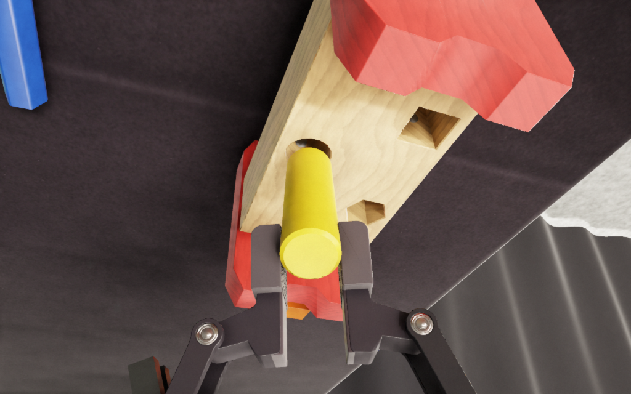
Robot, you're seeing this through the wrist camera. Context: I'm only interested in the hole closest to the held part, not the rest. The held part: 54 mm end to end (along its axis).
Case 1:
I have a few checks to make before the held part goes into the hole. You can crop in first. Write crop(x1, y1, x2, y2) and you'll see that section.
crop(160, 110, 430, 380)
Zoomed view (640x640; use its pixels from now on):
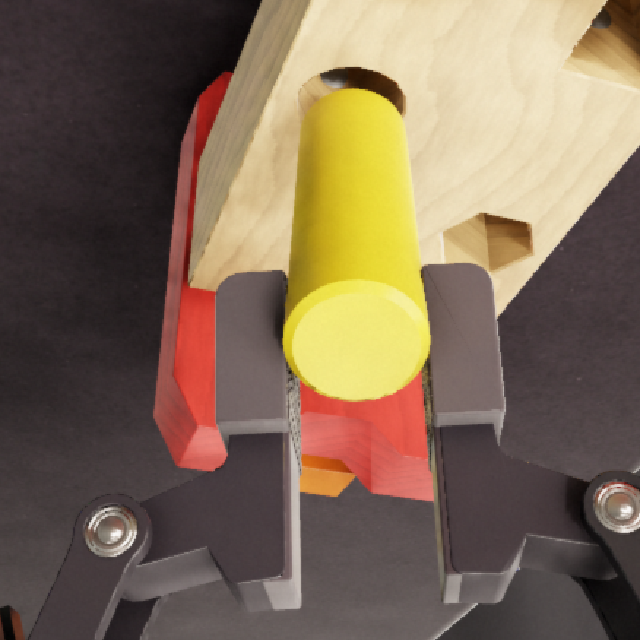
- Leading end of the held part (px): x=352, y=135
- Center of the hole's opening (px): x=350, y=107
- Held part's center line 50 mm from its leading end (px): x=356, y=326
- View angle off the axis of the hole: 47°
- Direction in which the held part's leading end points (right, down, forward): [-0.02, -0.47, 0.88]
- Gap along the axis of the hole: 5.8 mm
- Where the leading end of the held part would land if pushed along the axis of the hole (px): x=352, y=106
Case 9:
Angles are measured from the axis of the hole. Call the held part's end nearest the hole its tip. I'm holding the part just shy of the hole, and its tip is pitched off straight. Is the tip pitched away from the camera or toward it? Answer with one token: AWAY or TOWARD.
AWAY
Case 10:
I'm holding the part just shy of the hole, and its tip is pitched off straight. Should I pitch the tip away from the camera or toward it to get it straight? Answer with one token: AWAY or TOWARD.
TOWARD
